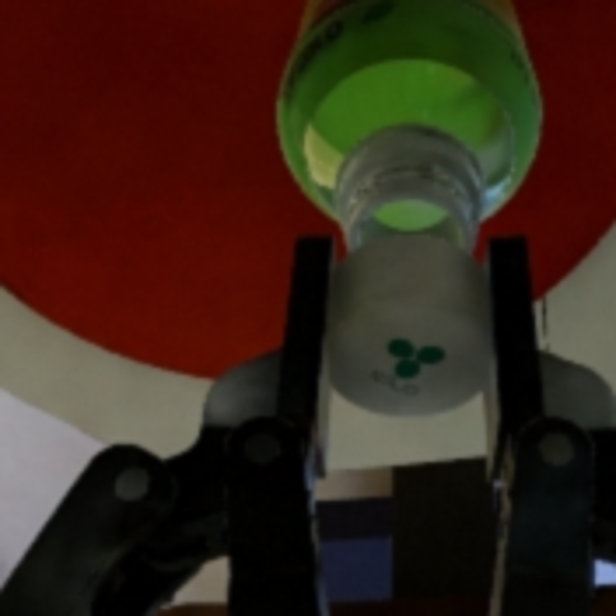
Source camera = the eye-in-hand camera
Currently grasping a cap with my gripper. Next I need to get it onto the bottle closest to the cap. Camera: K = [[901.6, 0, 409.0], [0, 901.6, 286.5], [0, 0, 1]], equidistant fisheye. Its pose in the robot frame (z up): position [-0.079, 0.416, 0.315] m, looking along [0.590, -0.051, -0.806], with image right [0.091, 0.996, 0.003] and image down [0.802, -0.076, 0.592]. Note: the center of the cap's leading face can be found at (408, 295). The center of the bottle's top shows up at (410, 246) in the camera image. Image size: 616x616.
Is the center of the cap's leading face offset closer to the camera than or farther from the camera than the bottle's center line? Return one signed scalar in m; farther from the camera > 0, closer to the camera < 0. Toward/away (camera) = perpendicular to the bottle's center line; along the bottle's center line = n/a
-0.0003
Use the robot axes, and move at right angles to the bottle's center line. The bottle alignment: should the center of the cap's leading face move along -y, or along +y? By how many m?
+y, 0.0004 m
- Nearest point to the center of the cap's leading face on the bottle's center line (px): (410, 296)
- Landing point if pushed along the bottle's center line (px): (408, 244)
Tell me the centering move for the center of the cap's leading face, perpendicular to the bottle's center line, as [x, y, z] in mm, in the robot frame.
[0.4, 0.4, 0.0]
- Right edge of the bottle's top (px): (474, 245)
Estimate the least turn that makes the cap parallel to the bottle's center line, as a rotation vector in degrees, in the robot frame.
[0, -6, 0]
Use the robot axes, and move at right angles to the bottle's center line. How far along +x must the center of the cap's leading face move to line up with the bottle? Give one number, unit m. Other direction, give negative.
+0.0004
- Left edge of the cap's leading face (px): (325, 295)
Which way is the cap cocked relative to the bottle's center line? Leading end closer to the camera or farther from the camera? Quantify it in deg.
Closer, 6 deg
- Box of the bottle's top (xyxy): [347, 191, 472, 296]
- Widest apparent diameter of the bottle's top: 127 px
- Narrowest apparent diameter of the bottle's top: 104 px
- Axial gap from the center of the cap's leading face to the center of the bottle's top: 0.0164 m
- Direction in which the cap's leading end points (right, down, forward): [-0.01, -0.67, 0.74]
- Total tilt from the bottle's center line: 6 deg
